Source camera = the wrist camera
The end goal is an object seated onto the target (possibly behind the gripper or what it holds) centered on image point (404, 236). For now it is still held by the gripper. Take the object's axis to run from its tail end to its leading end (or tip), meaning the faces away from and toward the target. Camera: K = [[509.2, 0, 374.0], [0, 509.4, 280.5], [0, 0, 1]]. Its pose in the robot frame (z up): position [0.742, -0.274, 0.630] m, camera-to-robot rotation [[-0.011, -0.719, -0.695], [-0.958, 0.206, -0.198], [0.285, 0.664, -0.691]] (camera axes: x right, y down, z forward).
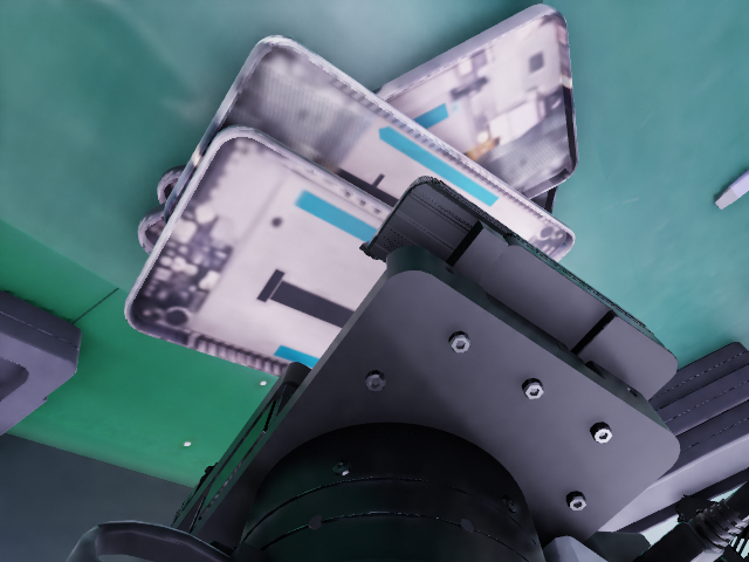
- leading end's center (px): [380, 312]
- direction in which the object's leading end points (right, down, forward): [-0.26, -0.54, 0.80]
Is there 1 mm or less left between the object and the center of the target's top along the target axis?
no
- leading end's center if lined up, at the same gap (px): [423, 271]
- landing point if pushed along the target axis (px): [365, 275]
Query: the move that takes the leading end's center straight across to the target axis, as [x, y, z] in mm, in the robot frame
[16.8, -16.6, 0.0]
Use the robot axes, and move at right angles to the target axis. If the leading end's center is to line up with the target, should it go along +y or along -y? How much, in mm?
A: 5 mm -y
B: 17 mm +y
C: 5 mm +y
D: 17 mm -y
D
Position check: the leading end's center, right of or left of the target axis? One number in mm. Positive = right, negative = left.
-21
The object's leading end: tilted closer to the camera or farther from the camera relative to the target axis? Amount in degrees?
farther, 10°
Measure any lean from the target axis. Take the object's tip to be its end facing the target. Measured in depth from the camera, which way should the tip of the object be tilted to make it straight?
Toward the camera
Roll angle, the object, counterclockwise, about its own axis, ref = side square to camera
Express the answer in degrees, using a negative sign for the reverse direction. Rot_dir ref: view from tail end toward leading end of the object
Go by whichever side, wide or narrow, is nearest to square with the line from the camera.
34
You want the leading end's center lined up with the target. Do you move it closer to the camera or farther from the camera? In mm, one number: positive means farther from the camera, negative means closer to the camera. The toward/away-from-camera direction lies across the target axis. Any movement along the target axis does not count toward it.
-10
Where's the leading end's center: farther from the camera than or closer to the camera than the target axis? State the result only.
farther
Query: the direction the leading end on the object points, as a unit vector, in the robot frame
[-0.17, -0.02, -0.99]
